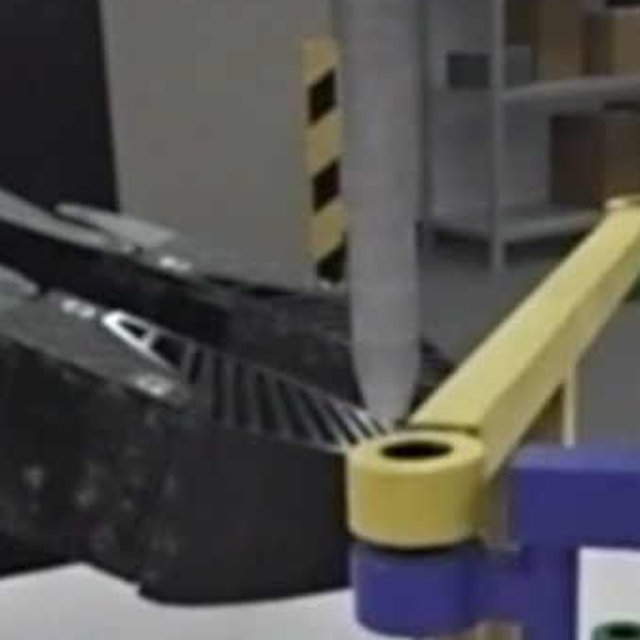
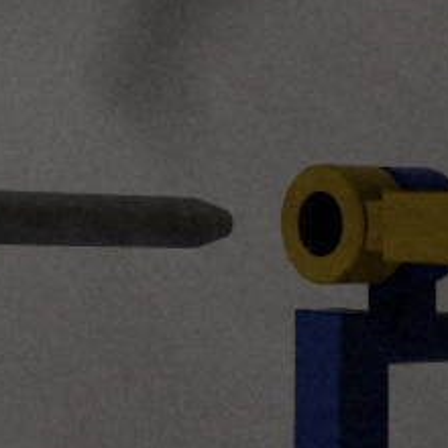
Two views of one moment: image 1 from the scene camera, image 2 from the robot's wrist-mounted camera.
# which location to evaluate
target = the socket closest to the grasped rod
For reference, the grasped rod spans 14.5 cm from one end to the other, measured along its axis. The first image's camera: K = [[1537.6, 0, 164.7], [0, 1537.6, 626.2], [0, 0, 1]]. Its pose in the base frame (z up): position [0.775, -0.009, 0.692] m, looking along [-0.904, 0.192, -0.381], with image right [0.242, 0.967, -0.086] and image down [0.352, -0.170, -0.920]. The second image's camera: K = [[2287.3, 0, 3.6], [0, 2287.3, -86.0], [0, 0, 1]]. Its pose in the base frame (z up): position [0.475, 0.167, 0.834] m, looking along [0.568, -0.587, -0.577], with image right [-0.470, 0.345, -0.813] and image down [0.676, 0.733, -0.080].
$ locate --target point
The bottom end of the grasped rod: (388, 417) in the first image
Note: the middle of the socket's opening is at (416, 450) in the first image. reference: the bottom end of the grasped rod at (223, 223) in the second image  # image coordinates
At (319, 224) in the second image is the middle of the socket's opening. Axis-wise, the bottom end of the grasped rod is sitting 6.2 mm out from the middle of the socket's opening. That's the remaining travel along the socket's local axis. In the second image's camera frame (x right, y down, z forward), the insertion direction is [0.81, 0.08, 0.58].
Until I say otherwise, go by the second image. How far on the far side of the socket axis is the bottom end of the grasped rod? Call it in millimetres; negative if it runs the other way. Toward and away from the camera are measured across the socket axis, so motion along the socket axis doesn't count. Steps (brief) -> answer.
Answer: The second image: leading end at (223, 223), socket at (319, 224)
The first image: leading end at (388, 417), socket at (416, 450)
Let g be the gap along the axis, d the offset away from the second image's camera, and s the offset downward in the second image
s ≈ 0.0 mm
In the second image it looks 11.4 mm out along the axis: 0.73 g + 0.69 d = 11.4
In the first image it looks 3.2 mm out along the axis: 0.96 g - 0.28 d - 0.07 s = 3.2
Solving: g = 6.2 mm, d = 9.9 mm
Answer: +9.9

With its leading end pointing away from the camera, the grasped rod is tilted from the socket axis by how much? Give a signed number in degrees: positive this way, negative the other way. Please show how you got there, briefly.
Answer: Leading end at (223, 223)
30 mm back along its center line: (23, 218)
If it were straight, that would be at (19, 223)
The difference has a component of 4.5 px nearer to the camera
At about 5.3 px/mm, that's 4.5 / 5.3 = 0.8 mm
Its tail end leans asin(0.8 / 30) = 2° that way, so its leading end points further from the camera
Answer: +2

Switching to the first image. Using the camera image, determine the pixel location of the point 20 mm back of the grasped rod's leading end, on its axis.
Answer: (379, 199)

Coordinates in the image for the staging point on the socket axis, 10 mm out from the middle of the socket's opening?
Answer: (413, 353)

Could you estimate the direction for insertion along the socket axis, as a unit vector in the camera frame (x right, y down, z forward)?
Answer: [0.09, 0.92, 0.38]

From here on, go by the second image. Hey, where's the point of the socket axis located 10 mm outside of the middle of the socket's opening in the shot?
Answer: (255, 223)

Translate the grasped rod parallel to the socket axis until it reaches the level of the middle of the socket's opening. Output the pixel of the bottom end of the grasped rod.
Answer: (262, 223)

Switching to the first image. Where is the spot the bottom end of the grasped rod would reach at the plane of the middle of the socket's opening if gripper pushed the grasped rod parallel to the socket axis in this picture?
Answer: (390, 480)

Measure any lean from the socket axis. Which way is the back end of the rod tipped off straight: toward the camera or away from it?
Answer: The back end is tipped away from the camera.

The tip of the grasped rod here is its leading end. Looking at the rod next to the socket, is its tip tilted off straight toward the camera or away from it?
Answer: Its tip is tilted off toward the camera.
